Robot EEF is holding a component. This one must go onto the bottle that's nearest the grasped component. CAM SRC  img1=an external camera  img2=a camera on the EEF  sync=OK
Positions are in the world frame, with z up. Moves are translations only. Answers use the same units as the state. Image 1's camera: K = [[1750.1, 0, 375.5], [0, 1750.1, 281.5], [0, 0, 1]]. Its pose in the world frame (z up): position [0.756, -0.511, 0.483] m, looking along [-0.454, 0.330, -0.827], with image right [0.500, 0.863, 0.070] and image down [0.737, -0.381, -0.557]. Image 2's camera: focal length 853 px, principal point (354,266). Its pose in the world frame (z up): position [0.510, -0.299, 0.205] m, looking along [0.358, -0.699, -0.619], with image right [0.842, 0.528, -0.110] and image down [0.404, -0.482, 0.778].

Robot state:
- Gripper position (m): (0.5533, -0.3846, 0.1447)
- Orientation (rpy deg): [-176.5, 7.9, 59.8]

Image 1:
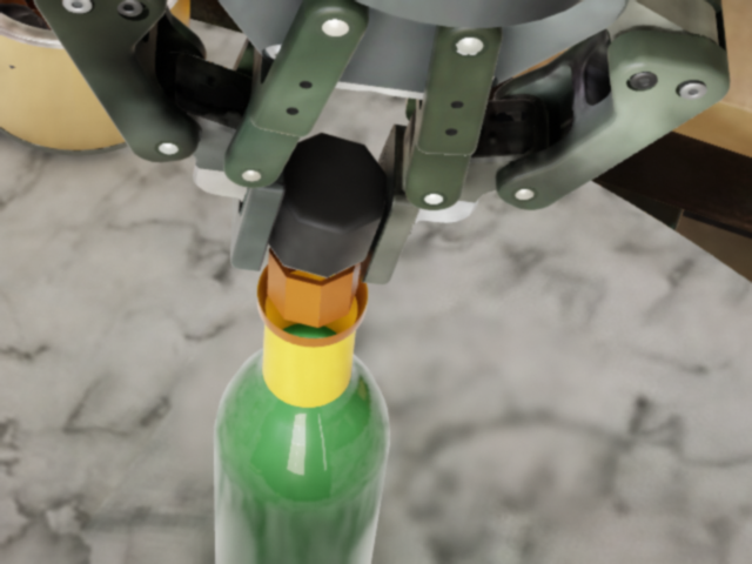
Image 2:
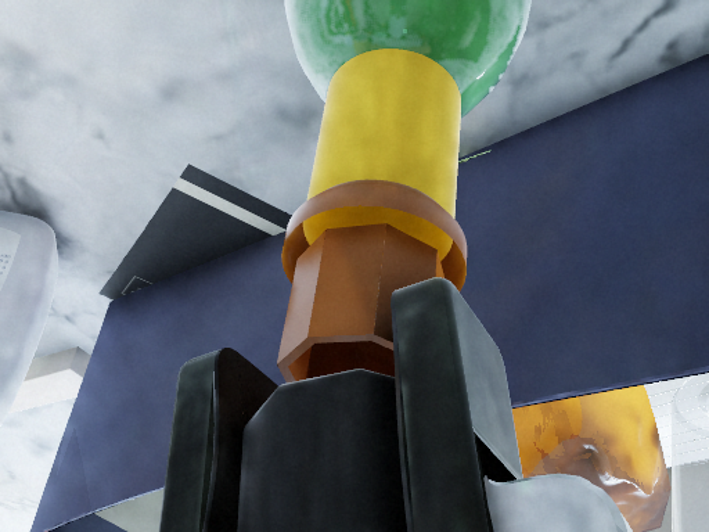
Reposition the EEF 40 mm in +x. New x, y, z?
(0.5933, -0.3846, 0.1447)
